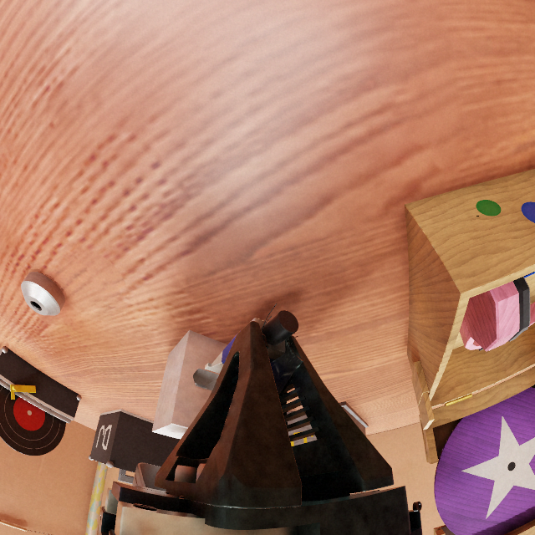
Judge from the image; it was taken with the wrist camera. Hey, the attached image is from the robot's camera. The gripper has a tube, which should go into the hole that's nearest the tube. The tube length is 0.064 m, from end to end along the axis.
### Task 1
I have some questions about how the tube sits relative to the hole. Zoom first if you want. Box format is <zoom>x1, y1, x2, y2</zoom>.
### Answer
<zoom>130, 300, 300, 470</zoom>
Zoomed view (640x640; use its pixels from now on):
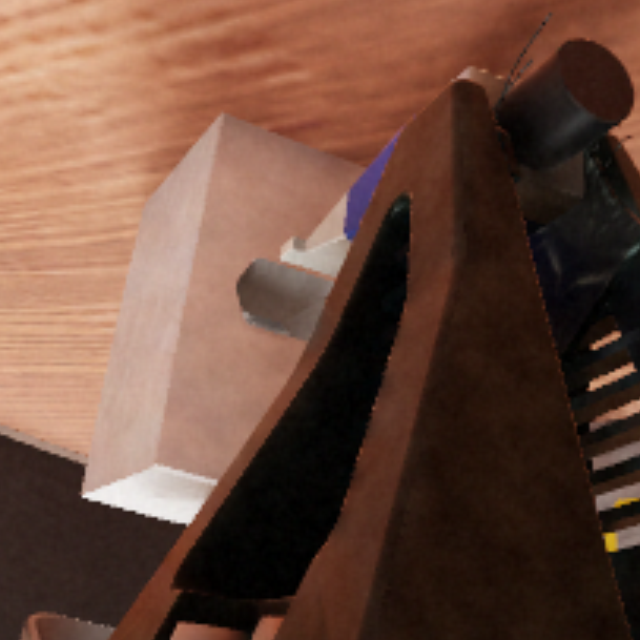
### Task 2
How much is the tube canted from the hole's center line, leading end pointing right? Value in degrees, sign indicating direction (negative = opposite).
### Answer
1
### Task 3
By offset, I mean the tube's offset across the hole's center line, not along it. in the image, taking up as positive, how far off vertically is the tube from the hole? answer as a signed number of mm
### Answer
-2 mm
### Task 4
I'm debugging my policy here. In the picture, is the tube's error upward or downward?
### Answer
Downward
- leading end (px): [344, 273]
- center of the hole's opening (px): [297, 304]
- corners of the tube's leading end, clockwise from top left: [280, 246], [406, 285], [405, 298], [278, 259]
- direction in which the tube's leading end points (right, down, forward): [-0.56, 0.61, 0.56]
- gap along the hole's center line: 23 mm
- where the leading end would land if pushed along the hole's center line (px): [286, 312]
